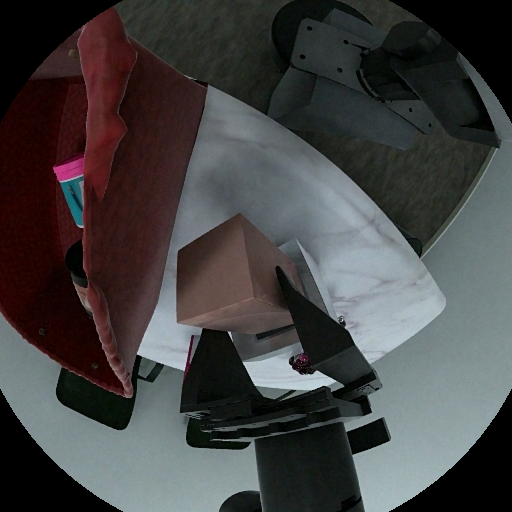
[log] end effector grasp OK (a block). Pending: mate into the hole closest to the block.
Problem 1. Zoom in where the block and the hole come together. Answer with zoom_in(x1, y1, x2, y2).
zoom_in(170, 230, 330, 390)
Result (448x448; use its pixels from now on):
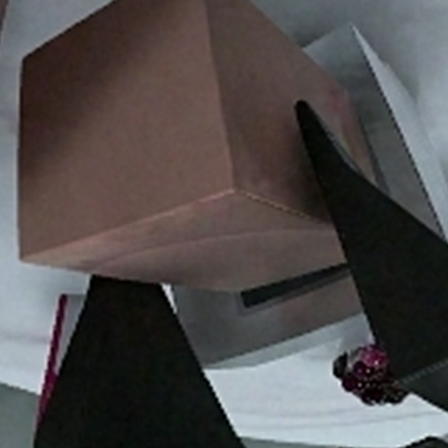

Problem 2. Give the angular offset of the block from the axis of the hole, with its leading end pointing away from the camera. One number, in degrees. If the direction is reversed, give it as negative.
1

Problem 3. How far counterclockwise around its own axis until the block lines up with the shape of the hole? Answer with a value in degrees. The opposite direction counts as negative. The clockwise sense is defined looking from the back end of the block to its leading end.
6

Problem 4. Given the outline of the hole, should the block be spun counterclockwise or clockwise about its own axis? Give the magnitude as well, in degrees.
counterclockwise, 6 degrees

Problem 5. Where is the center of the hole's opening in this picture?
(296, 205)

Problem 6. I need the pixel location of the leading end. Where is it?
(295, 196)

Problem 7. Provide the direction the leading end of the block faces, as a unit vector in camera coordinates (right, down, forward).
[0.51, 0.37, 0.77]

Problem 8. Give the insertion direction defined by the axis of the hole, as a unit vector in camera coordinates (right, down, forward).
[0.52, 0.40, 0.75]

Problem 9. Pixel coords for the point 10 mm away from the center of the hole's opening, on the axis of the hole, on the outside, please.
(283, 200)

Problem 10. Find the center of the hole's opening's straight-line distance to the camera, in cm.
20.3 cm

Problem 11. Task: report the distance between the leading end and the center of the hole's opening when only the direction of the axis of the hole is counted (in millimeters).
2 mm

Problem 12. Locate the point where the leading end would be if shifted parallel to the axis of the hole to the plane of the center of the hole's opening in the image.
(298, 198)
